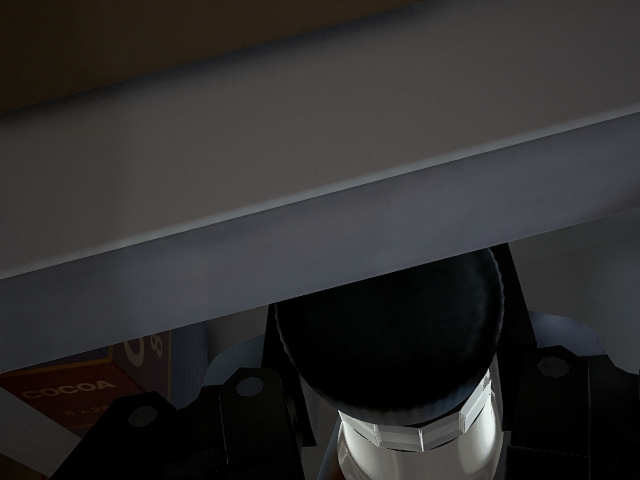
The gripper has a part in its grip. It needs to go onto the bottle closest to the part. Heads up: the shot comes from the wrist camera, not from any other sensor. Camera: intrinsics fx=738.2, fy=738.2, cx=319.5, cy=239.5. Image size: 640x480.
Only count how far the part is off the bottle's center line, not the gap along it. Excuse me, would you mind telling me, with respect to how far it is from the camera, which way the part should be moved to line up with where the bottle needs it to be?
Nearer the camera
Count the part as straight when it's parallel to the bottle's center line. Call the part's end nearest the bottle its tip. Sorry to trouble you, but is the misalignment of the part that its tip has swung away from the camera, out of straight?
Yes
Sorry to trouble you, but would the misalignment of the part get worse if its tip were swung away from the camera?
Yes
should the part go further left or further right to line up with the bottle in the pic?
further right
